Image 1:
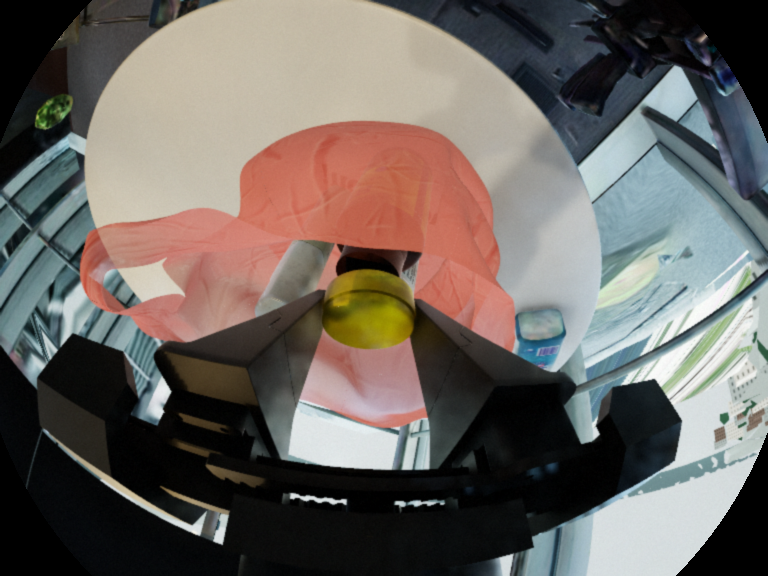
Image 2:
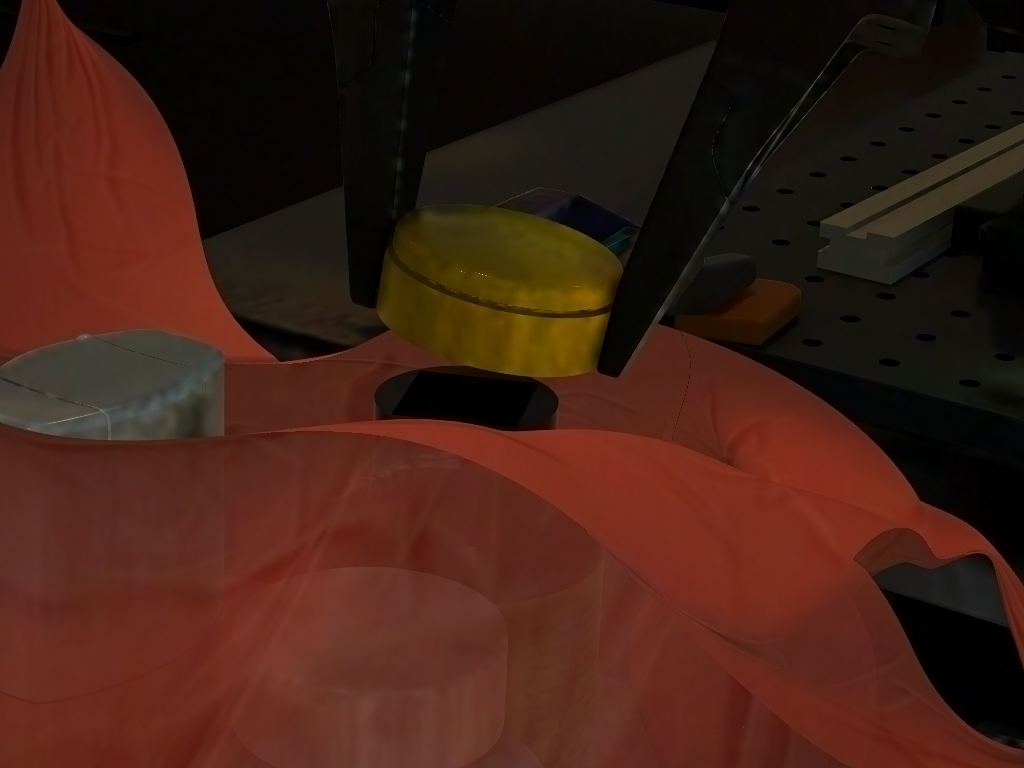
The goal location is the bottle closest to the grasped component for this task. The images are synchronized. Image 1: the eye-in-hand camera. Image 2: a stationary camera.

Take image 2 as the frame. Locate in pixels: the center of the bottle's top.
(466, 398)
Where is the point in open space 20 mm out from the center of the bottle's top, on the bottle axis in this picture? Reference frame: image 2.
(471, 286)
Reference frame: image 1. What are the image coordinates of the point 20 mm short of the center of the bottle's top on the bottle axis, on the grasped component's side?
(356, 310)
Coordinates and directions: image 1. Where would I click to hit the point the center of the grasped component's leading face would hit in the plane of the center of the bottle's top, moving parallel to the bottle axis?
(375, 278)
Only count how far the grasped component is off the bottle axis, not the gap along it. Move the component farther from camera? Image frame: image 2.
Yes
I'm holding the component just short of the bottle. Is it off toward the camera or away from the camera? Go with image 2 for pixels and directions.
It's off toward the camera.
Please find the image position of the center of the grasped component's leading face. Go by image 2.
(493, 327)
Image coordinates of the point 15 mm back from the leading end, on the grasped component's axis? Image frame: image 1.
(367, 329)
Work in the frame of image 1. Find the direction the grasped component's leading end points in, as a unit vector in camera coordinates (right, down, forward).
[0.02, -0.76, 0.65]
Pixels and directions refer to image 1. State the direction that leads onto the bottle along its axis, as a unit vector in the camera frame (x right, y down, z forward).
[0.18, -0.75, 0.63]
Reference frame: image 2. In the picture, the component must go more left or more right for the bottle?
More left
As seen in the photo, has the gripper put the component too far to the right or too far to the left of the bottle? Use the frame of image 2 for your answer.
It has put it too far to the right.
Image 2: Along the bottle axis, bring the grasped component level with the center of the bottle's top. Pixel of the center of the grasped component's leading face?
(489, 401)
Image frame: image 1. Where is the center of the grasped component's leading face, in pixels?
(369, 300)
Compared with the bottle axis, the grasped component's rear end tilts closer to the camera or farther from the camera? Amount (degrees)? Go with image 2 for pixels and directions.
closer, 1°
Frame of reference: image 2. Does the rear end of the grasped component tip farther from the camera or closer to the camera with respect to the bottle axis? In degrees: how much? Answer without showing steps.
closer, 1°
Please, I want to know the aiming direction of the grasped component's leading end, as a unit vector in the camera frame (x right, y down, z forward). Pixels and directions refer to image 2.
[-0.21, 0.91, 0.37]
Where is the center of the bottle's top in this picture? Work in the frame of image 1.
(367, 276)
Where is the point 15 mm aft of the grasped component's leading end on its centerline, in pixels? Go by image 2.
(511, 243)
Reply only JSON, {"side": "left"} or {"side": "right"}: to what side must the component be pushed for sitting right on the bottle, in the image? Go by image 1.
{"side": "left"}
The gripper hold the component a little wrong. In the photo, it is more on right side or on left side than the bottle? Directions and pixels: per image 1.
Right side
